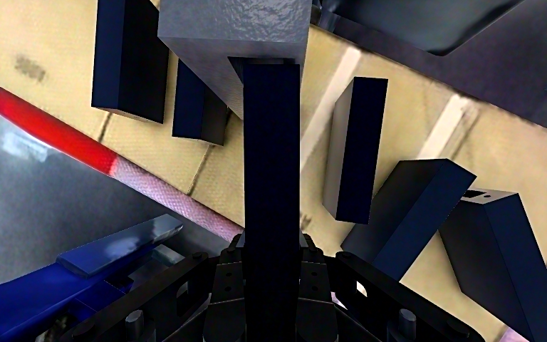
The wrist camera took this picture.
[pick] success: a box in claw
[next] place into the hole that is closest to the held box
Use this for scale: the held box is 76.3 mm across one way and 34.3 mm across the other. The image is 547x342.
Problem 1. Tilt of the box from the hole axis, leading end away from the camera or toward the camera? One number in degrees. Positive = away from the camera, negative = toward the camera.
0

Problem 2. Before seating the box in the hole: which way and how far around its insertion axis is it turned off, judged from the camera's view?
clockwise 6°

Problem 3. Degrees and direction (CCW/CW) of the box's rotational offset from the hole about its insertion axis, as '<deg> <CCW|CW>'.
6 CW

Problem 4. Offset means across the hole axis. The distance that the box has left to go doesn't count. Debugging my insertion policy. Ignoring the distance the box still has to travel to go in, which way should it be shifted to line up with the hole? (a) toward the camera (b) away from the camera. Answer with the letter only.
b

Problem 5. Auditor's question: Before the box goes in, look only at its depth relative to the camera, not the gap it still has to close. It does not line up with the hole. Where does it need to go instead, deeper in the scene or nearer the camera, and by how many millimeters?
Deeper in the scene, 6.3 mm

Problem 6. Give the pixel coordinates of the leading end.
(271, 90)

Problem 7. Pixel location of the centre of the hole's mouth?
(263, 86)

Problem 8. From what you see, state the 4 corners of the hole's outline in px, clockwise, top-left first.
(226, 56), (283, 59), (285, 104), (252, 102)

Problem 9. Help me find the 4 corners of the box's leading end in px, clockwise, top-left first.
(242, 63), (300, 63), (288, 105), (254, 105)

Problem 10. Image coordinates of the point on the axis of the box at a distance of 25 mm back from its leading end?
(271, 121)

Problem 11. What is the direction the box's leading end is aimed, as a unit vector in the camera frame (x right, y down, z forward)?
[-0.01, -1.00, -0.05]

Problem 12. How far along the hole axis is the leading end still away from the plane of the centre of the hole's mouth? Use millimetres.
4.8 mm

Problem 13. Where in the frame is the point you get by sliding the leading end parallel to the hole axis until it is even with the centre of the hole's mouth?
(272, 84)
